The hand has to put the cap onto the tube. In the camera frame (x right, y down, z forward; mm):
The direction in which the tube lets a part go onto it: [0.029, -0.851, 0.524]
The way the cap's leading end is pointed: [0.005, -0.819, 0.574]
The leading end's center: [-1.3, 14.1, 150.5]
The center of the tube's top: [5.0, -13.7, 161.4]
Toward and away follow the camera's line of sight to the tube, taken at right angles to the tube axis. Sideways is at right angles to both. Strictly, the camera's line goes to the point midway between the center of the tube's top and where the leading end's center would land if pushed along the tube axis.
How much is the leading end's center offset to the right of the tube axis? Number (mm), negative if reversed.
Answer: -5

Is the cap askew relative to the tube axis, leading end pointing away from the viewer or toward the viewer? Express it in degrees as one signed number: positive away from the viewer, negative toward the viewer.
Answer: 3

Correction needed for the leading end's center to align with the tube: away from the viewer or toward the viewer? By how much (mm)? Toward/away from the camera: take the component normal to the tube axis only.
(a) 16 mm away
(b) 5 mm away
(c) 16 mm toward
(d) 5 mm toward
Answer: d

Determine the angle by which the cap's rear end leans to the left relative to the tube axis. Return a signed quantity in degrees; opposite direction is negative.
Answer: -1
